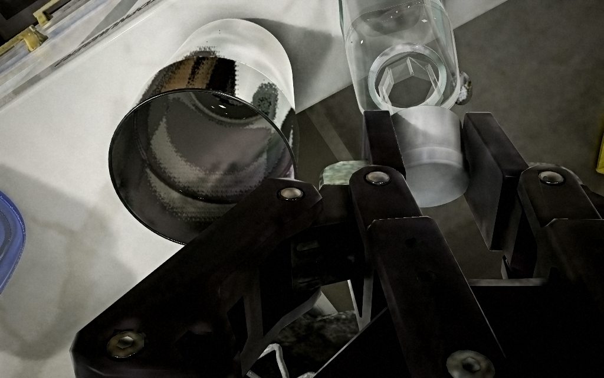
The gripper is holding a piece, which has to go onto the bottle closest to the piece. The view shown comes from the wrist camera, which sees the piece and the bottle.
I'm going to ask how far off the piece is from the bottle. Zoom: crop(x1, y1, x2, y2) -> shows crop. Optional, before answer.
crop(350, 10, 530, 190)
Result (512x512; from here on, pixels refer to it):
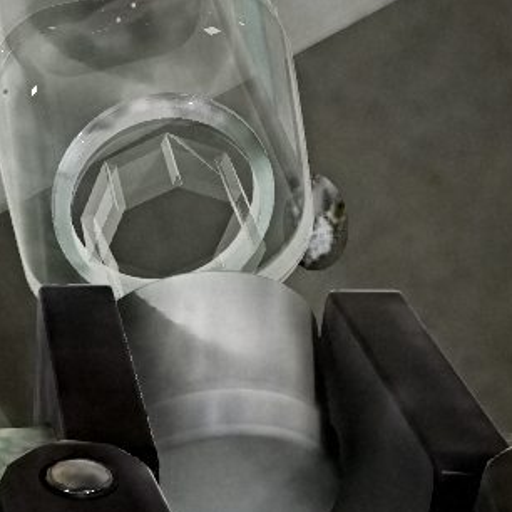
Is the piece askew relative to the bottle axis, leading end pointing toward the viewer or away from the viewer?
toward
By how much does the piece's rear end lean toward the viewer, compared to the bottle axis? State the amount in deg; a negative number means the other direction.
-23
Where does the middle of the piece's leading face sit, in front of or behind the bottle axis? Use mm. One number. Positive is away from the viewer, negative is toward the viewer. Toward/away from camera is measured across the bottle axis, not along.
5
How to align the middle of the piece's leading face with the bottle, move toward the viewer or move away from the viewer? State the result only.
toward
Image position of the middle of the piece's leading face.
(199, 343)
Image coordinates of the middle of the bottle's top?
(176, 255)
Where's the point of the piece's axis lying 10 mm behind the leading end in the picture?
(209, 425)
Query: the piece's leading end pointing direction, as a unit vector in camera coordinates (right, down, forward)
[0.00, -0.85, 0.53]
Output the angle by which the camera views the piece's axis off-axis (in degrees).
53
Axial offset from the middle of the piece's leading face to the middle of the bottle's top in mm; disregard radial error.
11 mm
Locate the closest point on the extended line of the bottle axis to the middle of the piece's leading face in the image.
(189, 302)
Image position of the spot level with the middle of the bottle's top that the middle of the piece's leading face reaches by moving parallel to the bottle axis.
(186, 295)
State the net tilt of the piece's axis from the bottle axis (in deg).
24
